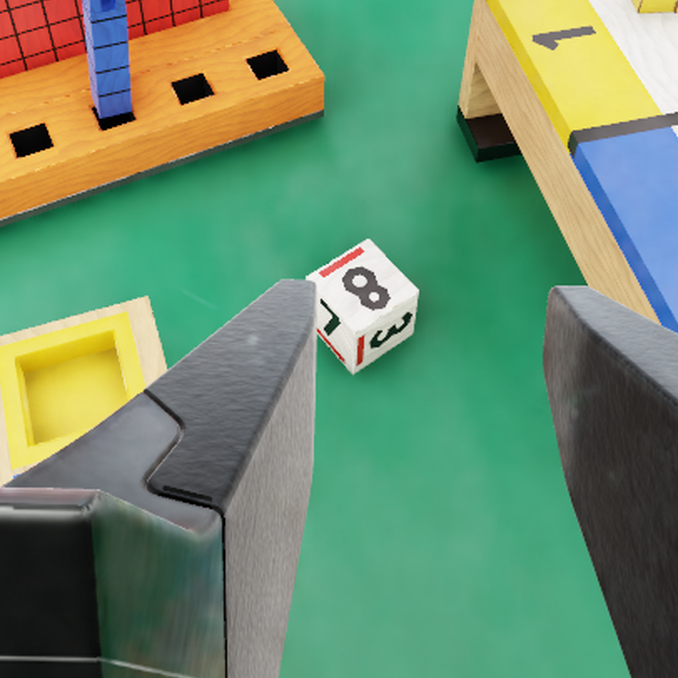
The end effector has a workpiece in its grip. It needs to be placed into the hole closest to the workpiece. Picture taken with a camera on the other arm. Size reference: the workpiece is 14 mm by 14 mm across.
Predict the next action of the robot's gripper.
Tilt the workpiece's rear end 5 degrees left and 4 degrees away from the camera, pivoting on its lower end. Twist it 2 degrees counterclockwise, as seen from its rear end. Shift the workpiece 2.1 mm toward the camera. Then push it straight in.

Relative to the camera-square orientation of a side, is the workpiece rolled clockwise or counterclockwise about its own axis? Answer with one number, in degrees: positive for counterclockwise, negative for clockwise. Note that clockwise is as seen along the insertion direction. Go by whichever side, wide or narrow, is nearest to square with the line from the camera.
12

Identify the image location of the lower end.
[111, 103]

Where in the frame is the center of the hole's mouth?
[113, 112]

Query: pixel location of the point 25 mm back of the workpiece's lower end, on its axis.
[108, 63]

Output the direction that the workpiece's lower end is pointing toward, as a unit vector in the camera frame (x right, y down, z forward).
[-0.10, 0.64, 0.76]

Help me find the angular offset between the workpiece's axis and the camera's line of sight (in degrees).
42

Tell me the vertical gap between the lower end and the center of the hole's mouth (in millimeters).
3.3

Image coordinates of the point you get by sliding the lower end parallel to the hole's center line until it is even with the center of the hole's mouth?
[112, 108]
